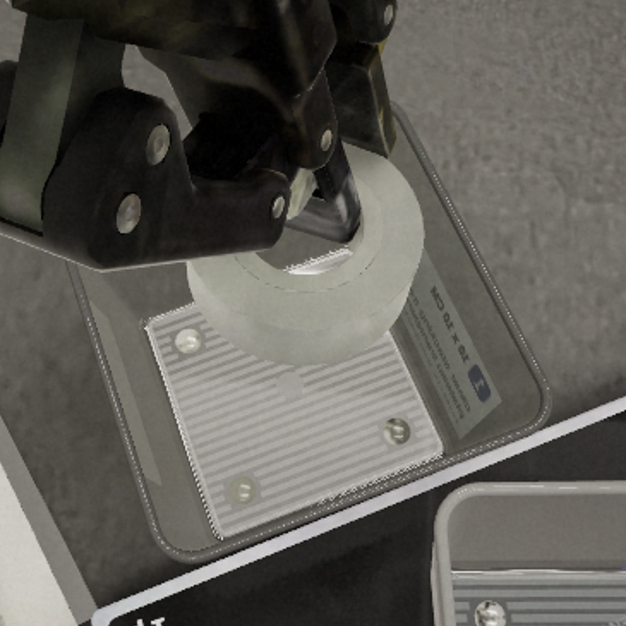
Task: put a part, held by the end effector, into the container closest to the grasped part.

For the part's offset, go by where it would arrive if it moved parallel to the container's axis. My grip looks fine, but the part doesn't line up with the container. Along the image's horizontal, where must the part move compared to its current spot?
To the left of it.
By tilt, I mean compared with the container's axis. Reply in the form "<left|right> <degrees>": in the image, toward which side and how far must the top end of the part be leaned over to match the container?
left 3
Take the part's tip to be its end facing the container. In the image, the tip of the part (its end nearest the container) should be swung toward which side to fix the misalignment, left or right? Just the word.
right
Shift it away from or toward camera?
Toward
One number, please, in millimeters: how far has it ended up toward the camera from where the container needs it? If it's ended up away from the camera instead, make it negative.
-7 mm
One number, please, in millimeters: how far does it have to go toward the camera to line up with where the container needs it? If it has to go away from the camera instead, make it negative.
+7 mm
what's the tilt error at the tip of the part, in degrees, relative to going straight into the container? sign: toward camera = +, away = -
+7°
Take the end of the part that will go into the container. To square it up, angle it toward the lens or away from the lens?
Away from the lens
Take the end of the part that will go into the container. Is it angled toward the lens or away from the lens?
Toward the lens
